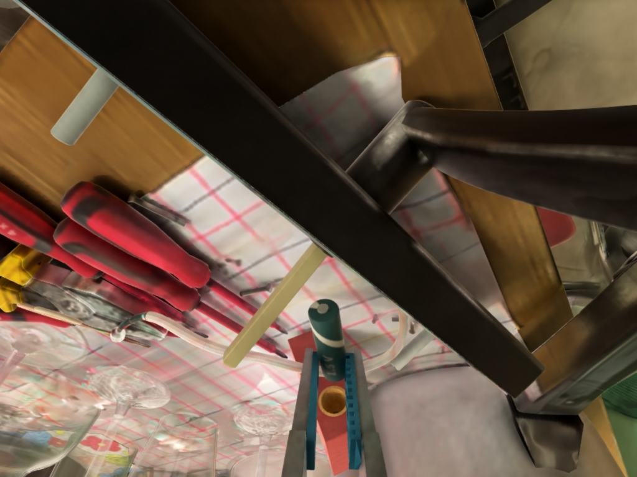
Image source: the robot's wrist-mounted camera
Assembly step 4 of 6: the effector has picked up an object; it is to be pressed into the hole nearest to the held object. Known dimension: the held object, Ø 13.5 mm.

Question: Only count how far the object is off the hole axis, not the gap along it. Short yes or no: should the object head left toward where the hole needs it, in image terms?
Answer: Yes

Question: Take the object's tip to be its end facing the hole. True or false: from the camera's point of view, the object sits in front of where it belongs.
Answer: True

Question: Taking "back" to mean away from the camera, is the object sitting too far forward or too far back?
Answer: too far forward
